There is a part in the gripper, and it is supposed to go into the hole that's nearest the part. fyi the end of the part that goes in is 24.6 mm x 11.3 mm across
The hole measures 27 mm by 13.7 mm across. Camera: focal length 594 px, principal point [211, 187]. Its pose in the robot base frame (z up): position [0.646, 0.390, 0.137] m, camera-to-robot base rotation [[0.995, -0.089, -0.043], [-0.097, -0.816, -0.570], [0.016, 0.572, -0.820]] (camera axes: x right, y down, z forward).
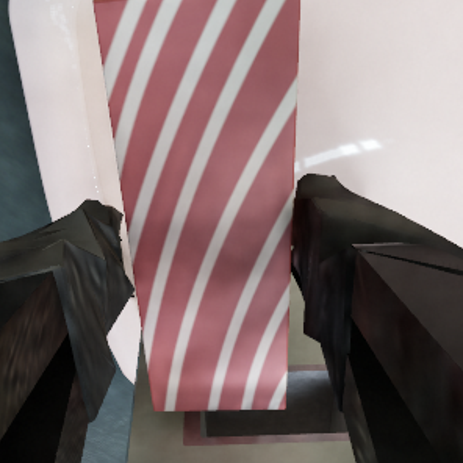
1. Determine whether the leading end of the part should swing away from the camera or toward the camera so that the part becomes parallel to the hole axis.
away
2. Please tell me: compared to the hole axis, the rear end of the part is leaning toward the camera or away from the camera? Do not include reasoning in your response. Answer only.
away
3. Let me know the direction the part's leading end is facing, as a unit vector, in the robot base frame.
[-0.04, -1.00, 0.04]
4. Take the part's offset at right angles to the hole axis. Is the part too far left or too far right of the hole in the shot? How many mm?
Left, 9.9 mm
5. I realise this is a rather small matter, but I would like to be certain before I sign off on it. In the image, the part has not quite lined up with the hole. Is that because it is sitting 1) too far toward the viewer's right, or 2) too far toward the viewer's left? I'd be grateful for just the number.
2
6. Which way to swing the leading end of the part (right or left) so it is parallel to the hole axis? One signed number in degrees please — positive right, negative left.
0
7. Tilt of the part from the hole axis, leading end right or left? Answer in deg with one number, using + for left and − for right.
0
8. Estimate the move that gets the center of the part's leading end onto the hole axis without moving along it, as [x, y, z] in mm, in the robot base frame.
[9.7, -0.5, 2.5]
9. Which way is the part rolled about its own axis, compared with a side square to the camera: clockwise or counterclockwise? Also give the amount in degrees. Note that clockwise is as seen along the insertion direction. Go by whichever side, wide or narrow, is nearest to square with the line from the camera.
clockwise, 4°
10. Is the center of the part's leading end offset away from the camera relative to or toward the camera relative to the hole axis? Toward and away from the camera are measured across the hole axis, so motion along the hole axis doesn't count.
away
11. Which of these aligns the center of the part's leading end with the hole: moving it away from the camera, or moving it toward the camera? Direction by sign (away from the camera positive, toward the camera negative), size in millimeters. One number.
-2.1
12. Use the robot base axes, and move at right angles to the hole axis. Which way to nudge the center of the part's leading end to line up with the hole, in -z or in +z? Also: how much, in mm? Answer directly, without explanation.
+z, 2.5 mm
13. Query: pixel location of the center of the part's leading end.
[219, 386]
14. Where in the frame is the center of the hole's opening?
[271, 402]
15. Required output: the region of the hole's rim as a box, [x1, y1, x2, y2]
[200, 370, 350, 437]
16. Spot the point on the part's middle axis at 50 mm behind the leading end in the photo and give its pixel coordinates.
[203, 161]
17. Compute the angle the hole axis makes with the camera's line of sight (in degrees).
35°
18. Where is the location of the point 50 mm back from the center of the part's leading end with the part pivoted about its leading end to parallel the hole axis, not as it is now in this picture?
[205, 167]
